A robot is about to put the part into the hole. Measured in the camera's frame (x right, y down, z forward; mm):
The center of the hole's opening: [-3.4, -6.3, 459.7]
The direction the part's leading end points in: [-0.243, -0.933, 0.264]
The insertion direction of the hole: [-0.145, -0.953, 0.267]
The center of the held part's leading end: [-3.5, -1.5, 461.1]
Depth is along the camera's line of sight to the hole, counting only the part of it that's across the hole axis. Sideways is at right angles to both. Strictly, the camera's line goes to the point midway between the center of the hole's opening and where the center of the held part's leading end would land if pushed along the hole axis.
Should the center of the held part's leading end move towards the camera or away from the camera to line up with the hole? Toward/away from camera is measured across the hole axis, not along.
towards
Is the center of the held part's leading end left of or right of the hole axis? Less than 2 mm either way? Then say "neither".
neither
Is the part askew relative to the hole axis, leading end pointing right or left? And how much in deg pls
left, 6°
